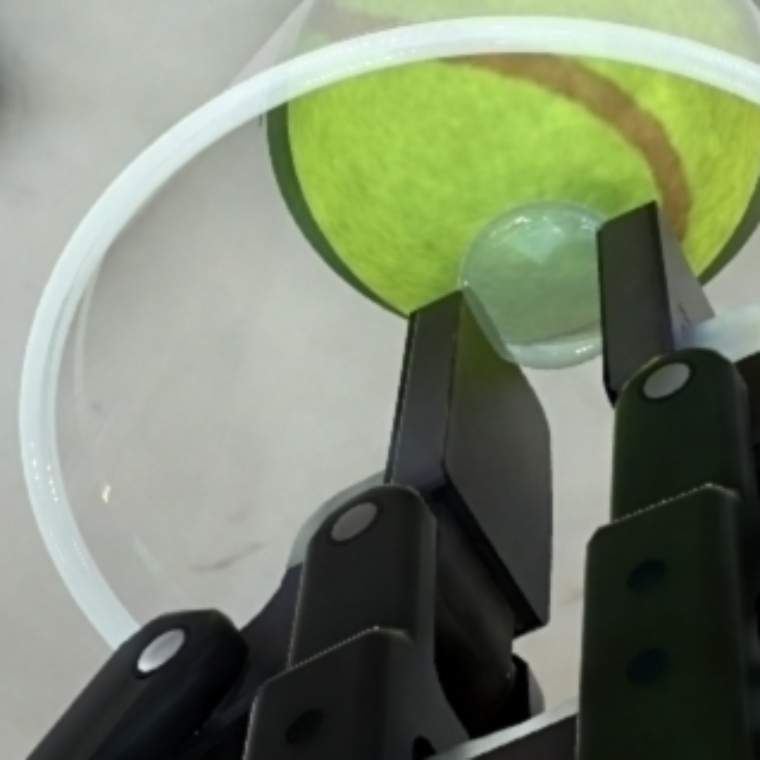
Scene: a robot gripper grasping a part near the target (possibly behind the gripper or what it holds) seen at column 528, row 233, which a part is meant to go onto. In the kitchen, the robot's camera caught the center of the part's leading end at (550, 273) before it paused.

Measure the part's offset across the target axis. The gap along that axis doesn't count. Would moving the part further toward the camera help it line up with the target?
Yes
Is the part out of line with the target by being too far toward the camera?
No
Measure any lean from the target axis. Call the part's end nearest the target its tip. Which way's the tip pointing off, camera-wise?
Away from the camera.
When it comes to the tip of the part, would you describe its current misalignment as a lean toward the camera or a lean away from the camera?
Away
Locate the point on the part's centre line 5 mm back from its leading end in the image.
(549, 293)
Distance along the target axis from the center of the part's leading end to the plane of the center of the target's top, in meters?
0.0057 m
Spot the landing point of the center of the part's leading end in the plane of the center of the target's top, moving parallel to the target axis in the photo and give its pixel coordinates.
(550, 245)
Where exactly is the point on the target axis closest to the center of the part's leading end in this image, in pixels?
(527, 260)
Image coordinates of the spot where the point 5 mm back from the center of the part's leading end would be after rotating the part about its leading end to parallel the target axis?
(549, 298)
